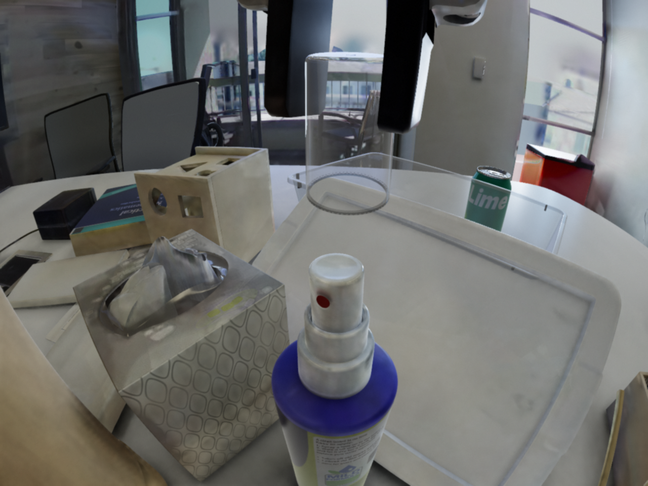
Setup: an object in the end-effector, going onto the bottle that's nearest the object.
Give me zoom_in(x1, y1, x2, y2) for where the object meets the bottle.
zoom_in(140, 20, 500, 380)
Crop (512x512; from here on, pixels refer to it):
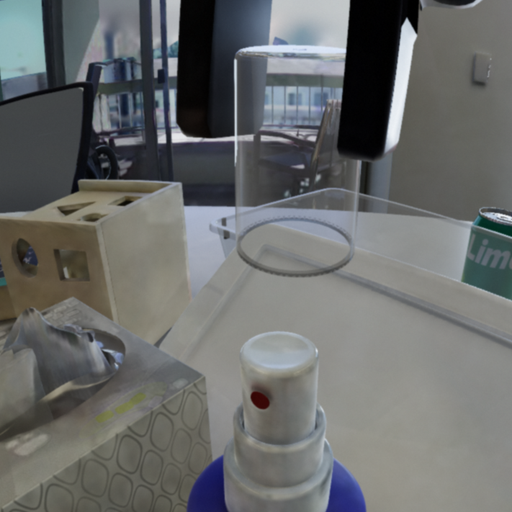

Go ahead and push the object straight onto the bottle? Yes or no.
No. Tilt the object's upper end 8° farther from the camera, pivoting on its leading end. Shift the object 2.7 mm left and 7.3 mm closer to the camera. Then slide it straight on.
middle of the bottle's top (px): [279, 350]
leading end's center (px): [295, 244]
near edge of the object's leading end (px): [295, 277]
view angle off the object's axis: 61°

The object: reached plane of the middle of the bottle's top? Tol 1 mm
no
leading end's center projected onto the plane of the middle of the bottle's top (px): [292, 331]
